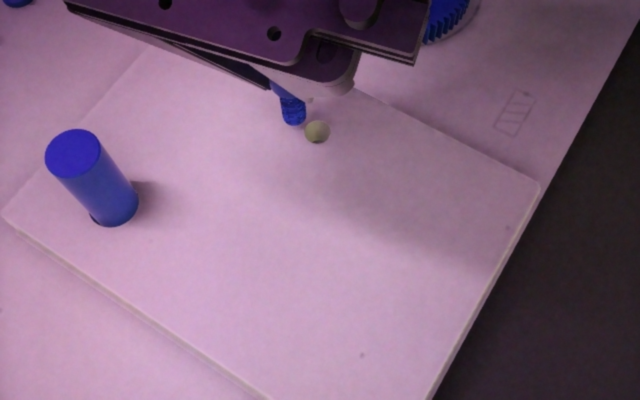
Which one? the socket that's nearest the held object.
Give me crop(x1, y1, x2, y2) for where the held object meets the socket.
crop(250, 60, 350, 160)
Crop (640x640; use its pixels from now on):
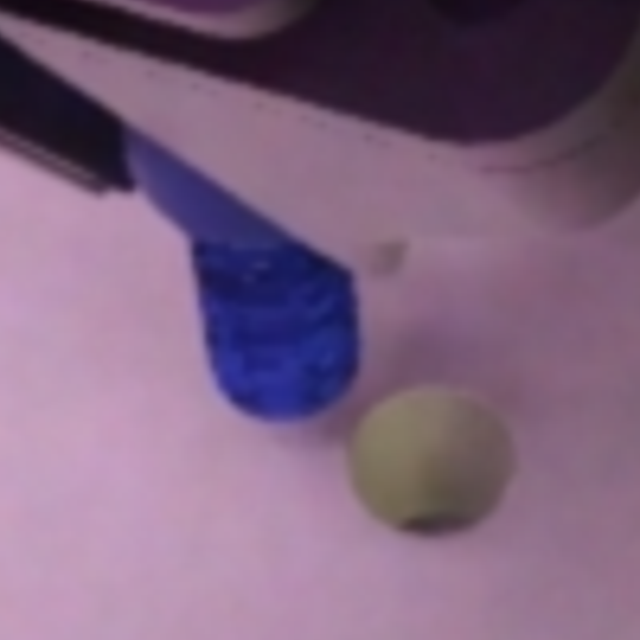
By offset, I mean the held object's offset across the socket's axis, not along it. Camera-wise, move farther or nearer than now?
Nearer
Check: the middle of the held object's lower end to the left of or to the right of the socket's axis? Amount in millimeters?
7 mm left
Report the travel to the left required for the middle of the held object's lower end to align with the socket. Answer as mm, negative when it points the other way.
-7
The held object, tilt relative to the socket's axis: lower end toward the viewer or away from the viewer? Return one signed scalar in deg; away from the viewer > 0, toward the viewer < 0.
0
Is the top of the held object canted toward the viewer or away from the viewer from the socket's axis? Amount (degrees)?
0°
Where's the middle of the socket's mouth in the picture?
(432, 460)
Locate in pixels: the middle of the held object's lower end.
(285, 355)
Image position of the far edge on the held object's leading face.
(279, 289)
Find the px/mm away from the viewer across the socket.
16.0
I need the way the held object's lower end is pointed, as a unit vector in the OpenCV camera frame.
[0.03, 0.40, 0.91]
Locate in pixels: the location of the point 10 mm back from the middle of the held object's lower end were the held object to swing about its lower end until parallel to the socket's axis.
(272, 254)
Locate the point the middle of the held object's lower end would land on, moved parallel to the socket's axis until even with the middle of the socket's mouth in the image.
(289, 391)
